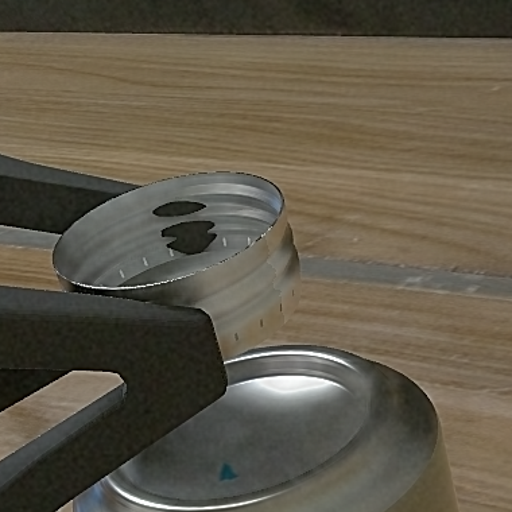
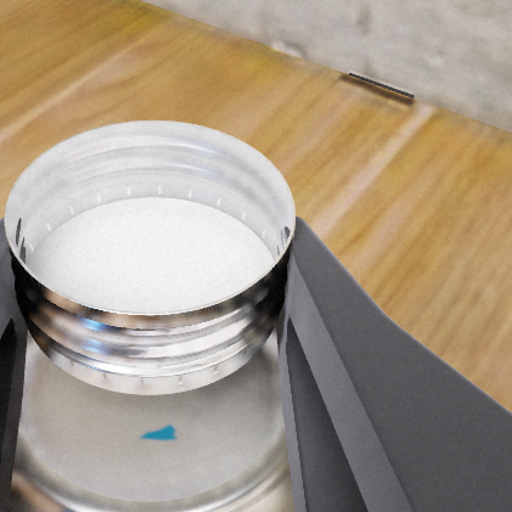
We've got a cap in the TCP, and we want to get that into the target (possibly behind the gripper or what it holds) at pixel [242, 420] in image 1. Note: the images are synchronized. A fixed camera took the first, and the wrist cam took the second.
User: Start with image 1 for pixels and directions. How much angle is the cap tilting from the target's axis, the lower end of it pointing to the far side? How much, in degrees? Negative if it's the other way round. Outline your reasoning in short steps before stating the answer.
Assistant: Lower end at (194, 316)
10 mm back along its center line: (178, 264)
If it were straight, that would be at (178, 264)
The difference has a component of 0.6 px to the near side
At about 2.53 px/mm, that's 0.6 / 2.53 = 0.2 mm
Its rear end leans asin(0.2 / 10) = 1° that way, so its lower end points to the far side
Answer: 1

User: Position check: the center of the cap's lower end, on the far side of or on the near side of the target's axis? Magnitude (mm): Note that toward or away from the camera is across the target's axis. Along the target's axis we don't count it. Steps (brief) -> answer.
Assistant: Image 1: lower end at (194, 316), target at (242, 420)
Image 2: lower end at (152, 293), target at (152, 374)
Let g be the gap along the axis, d the offset away from image 1's camera, and s the offset to the right in image 1
s ≈ -2.8 mm
In image 1 it looks 18.7 mm out along the axis: 0.87 g + 0.5 d = 18.7
In image 2 it looks 0.6 mm across the axis (right is positive): -0.99 d - 0.11 s = 0.6
Solving: g = 21.7 mm, d = -0.3 mm
Answer: 0.3 mm to the near side
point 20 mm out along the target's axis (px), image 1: (212, 320)
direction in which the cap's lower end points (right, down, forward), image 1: [0.23, 0.83, 0.51]
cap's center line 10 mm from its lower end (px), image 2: (151, 243)
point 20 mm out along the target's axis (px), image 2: (147, 288)
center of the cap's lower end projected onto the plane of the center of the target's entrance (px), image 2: (157, 387)
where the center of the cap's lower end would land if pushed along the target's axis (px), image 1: (227, 425)

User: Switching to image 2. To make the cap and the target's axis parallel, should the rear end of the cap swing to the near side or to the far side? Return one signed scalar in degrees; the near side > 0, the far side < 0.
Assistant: 0
